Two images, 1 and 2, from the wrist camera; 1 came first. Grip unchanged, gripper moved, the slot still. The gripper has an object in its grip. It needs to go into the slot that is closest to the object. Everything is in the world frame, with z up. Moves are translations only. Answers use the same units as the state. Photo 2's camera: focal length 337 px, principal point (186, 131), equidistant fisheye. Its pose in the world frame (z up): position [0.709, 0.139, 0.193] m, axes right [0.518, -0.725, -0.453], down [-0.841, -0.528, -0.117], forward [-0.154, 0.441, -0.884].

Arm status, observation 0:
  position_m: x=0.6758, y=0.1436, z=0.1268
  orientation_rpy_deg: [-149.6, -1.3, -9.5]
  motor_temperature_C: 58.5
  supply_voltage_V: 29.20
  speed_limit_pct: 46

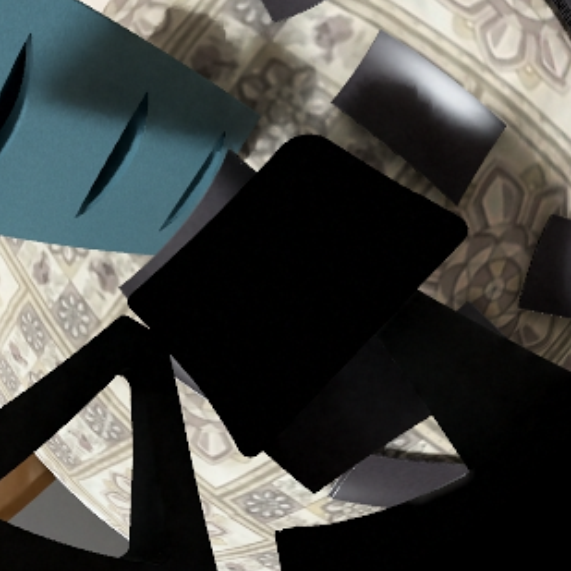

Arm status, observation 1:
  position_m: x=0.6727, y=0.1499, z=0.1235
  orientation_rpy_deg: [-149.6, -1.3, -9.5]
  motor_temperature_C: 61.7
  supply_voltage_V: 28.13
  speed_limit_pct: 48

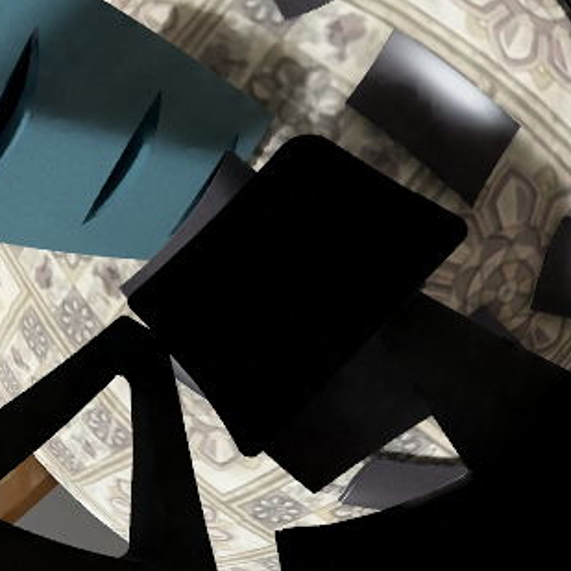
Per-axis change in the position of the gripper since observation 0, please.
x=-0.0031, y=0.0063, z=-0.0033

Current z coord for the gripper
0.1235
